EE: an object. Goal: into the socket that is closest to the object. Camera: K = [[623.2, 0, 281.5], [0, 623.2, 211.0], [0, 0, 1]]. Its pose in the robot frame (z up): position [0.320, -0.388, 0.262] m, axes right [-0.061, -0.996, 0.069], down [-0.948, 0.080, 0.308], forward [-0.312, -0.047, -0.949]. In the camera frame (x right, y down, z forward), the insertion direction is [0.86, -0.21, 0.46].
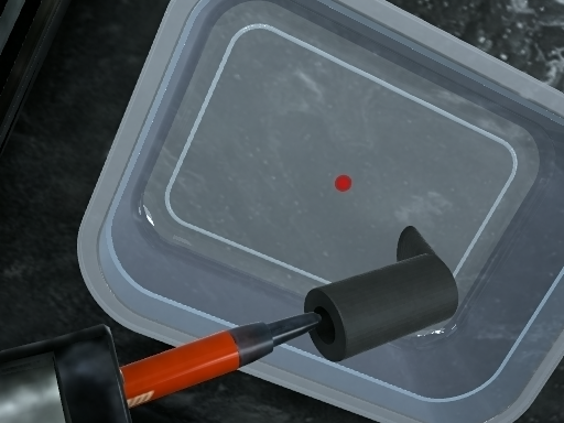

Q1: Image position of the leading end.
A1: (320,317)
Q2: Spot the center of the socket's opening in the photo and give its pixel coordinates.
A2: (323,325)
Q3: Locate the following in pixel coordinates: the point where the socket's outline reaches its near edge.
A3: (333,322)
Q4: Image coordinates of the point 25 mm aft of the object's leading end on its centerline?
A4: (259,339)
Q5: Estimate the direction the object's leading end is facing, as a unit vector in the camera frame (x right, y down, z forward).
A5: [0.85, -0.22, 0.48]
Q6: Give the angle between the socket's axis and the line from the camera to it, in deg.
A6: 62
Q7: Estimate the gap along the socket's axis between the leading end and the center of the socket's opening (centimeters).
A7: 0.22
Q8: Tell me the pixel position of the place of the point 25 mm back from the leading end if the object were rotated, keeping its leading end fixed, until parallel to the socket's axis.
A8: (259,338)
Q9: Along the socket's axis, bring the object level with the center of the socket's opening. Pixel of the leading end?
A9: (325,315)
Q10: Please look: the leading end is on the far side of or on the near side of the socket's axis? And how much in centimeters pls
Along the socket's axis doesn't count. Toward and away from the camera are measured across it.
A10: 0.35 cm to the near side
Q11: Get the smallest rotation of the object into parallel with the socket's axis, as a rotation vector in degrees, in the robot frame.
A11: [-1, 0, 0]
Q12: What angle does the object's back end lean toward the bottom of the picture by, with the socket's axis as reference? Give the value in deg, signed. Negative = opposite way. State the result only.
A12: 1
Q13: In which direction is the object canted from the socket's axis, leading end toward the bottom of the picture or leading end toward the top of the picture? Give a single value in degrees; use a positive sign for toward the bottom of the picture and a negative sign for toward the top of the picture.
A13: -1
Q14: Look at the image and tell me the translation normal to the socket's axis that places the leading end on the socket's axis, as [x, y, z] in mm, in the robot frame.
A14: [-4.5, 0.6, -1.1]
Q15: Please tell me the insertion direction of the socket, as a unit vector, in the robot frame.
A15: [0.00, -0.90, -0.44]
